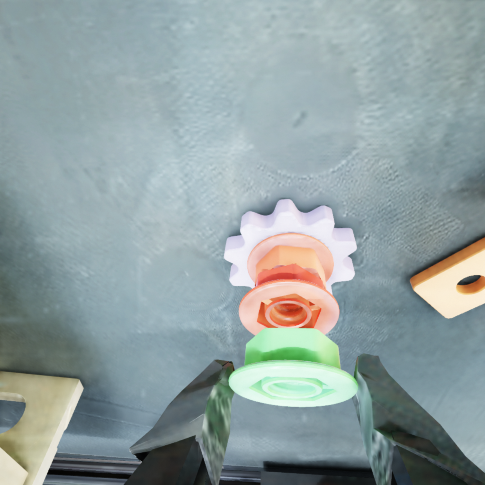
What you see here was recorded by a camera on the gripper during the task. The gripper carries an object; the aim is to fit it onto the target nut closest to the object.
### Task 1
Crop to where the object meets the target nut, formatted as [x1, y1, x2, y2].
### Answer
[160, 150, 400, 390]
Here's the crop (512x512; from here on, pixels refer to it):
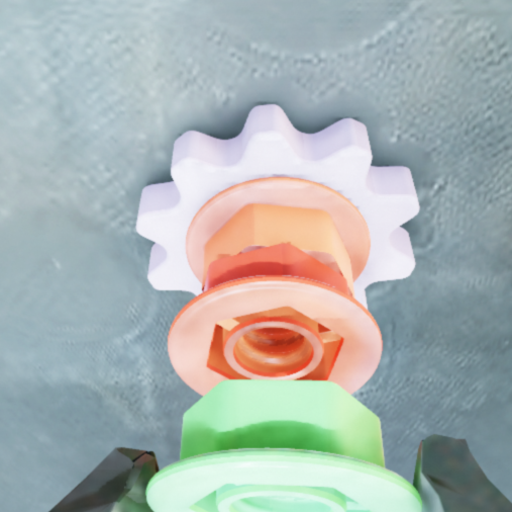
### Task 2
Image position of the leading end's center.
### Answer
[279, 417]
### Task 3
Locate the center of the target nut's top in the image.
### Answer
[273, 356]
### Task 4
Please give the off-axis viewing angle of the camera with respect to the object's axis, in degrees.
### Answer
67.4 deg
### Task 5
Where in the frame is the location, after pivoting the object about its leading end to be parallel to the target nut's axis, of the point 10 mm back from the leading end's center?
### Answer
[282, 486]
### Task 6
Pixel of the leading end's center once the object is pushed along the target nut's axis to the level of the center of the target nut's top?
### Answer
[275, 319]
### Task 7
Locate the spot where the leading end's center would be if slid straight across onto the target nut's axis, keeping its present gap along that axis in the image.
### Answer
[276, 453]
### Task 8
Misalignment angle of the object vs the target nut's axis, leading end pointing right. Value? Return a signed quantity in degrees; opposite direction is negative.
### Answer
1.3
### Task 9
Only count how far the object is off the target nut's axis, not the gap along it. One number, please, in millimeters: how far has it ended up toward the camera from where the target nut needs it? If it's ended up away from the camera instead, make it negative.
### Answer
+9.2 mm
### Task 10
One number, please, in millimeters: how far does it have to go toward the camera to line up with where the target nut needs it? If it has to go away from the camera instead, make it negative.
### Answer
-9.2 mm
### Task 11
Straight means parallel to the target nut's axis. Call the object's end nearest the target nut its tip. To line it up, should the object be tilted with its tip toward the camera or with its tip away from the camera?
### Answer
Tilt it 10.3° with its tip away from the camera.
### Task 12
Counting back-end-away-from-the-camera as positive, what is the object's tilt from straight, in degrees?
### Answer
10.3 degrees
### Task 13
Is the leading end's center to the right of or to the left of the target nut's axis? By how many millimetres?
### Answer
Right, 0.6 mm
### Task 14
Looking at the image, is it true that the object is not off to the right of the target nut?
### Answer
No
